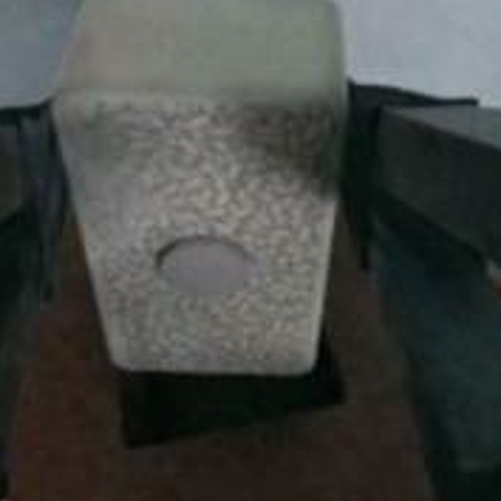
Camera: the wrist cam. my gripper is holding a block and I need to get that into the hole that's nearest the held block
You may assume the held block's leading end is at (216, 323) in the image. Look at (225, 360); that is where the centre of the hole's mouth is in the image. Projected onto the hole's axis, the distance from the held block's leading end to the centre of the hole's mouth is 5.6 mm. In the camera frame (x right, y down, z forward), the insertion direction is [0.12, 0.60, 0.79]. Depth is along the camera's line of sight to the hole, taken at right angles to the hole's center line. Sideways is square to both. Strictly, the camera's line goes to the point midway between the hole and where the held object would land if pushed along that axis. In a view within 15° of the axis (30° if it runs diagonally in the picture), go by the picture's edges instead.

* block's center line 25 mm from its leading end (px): (210, 249)
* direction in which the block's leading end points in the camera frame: [0.00, 0.67, 0.74]
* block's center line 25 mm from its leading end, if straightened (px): (192, 259)
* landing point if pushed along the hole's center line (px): (221, 336)
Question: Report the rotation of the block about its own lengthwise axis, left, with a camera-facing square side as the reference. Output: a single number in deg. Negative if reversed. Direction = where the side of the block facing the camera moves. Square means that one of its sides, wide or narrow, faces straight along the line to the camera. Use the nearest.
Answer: 8
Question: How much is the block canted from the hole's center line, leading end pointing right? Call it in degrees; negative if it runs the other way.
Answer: -8
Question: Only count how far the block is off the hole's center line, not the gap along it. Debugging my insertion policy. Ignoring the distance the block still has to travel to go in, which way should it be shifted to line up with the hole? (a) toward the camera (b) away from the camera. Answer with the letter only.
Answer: a
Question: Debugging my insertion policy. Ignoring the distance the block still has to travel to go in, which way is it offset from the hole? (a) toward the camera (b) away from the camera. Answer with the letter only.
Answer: b
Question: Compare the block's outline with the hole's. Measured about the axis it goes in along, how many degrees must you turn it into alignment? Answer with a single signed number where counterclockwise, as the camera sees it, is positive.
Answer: +12 degrees
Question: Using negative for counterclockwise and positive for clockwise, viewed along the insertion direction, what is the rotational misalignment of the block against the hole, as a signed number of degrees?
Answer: +12°
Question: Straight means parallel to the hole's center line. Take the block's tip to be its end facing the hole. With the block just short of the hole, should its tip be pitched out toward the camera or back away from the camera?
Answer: Back away from the camera
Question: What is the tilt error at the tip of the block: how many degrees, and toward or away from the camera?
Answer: 2° toward the camera
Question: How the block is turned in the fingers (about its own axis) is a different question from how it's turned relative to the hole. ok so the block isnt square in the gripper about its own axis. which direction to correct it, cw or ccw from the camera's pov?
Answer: ccw
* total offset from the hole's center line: 5.6 mm
